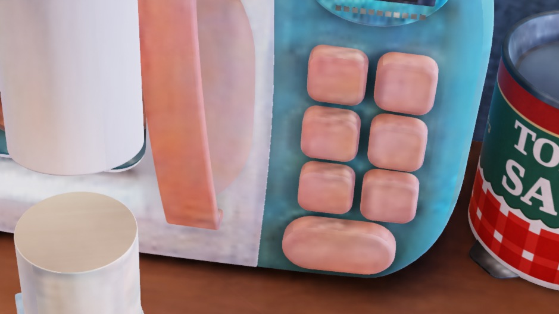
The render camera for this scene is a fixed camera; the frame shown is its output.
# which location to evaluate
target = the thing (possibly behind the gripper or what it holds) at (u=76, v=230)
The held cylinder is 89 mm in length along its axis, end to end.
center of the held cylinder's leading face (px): (76, 143)
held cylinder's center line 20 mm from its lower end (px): (69, 60)
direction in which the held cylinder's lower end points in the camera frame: [-0.03, 0.87, 0.50]
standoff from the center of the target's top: 30 mm
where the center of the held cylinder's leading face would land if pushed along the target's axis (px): (84, 241)
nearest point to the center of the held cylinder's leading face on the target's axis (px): (67, 132)
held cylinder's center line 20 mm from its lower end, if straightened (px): (70, 68)
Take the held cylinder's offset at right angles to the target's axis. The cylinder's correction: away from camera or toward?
Away from the camera.
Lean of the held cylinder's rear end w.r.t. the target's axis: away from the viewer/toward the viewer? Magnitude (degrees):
10 degrees away
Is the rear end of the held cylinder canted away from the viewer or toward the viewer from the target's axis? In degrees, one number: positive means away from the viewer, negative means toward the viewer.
10
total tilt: 10 degrees
